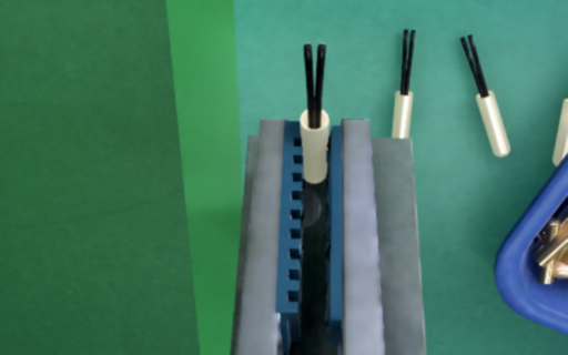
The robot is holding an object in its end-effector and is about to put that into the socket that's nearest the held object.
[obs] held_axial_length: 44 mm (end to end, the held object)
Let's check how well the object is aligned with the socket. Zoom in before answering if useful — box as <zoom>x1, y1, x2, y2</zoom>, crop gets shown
<zoom>250, 90, 440, 280</zoom>
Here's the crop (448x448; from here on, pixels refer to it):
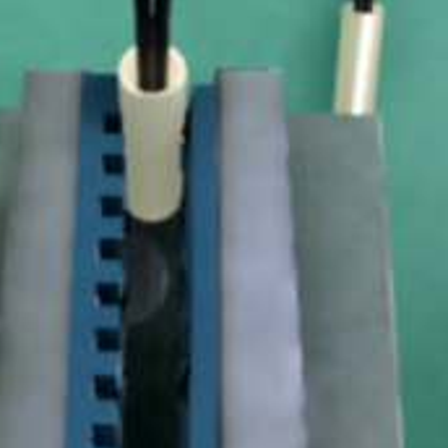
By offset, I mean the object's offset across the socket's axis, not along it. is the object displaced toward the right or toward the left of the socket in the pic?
toward the right
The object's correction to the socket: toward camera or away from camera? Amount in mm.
Toward camera, 2.2 mm.
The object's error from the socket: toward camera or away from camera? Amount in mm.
Away from camera, 2.2 mm.
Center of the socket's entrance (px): (115, 278)
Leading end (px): (152, 202)
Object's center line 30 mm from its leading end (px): (152, 17)
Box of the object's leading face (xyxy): [123, 177, 180, 227]
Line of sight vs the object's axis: 29 degrees
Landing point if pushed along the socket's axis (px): (150, 259)
